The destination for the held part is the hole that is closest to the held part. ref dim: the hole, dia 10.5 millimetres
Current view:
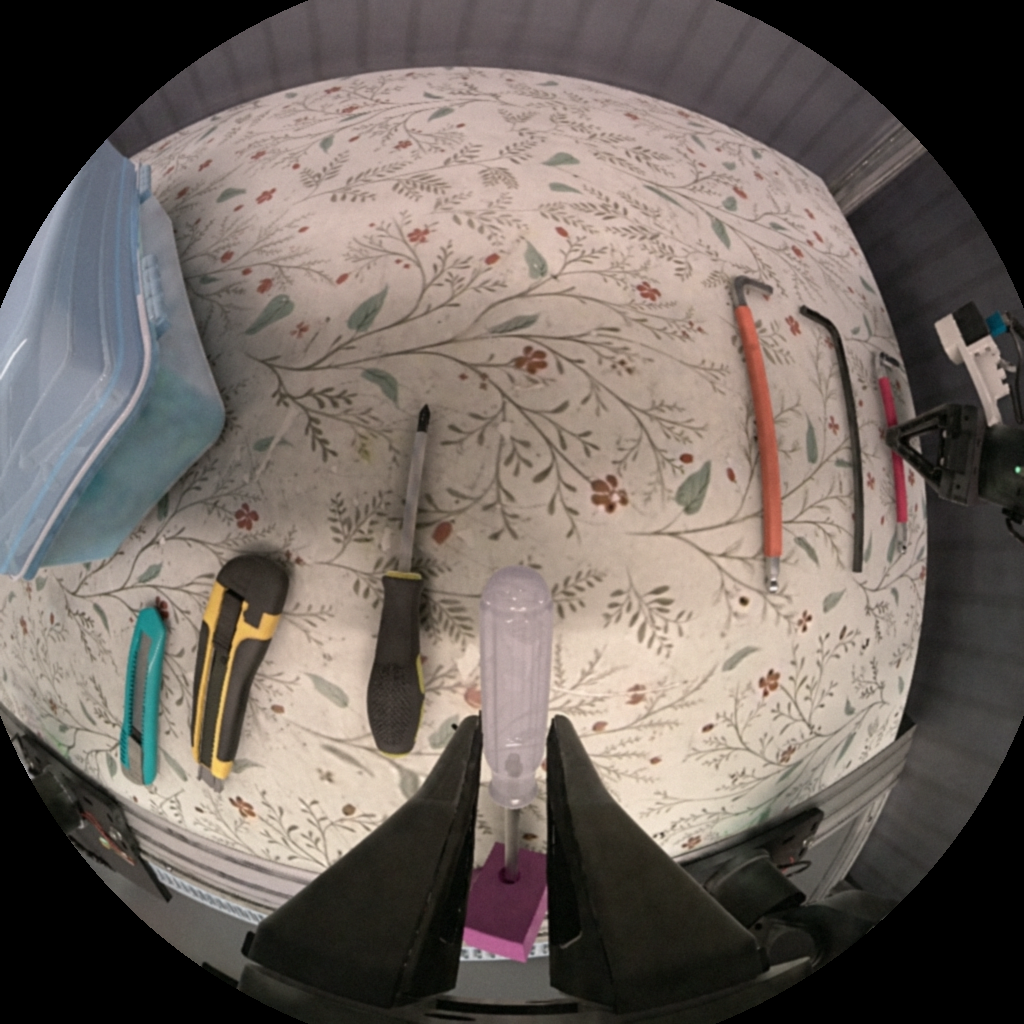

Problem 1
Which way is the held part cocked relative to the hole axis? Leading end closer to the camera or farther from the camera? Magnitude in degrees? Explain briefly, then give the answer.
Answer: Leading end at x=511, y=880
50 mm back along its center line: x=512, y=826
If it were straight, that would be at x=503, y=828
The difference has a component of 1.4 px farther from the camera
At about 2.31 px/mm, that's 1.4 / 2.31 = 0.6 mm
Its back end leans asin(0.6 / 50) = 1° that way, so its leading end points closer to the camera
So: 1° closer

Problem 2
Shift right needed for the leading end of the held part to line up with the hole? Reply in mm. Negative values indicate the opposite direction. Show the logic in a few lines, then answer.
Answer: Leading end at x=511, y=880, hole at x=509, y=875
Gap along the axis ≈ 11.2 mm
Pushed straight in, it lands at x=512, y=888
Its miss has a component of 1.3 px right
Scale that way ≈ 2.25 px/mm
Offset = 1.3 / 2.25 = 0.6 mm
So: -0.6

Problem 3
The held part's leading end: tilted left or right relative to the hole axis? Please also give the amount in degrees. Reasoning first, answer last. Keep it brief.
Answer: Leading end at x=511, y=880
50 mm back along its center line: x=512, y=826
If it were straight, that would be at x=503, y=828
The difference has a component of 9.0 px right
At about 3.01 px/mm, that's 9.0 / 3.01 = 3.0 mm
Its back end leans asin(3.0 / 50) = 3° that way, so its leading end points left
So: 3° left

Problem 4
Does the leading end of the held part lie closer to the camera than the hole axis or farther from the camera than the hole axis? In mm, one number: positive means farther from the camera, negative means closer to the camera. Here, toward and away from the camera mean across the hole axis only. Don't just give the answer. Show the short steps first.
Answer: Leading end at x=511, y=880, hole at x=509, y=875
Gap along the axis ≈ 11.2 mm
Pushed straight in, it lands at x=512, y=888
Its miss has a component of 13.1 px closer to the camera
Scale that way ≈ 1.78 px/mm
Offset = 13.1 / 1.78 = 7.4 mm
So: -7.4

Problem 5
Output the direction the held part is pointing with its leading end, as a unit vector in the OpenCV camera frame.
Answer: [-0.01, 0.98, 0.19]

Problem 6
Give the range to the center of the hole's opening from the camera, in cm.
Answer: 20.0 cm
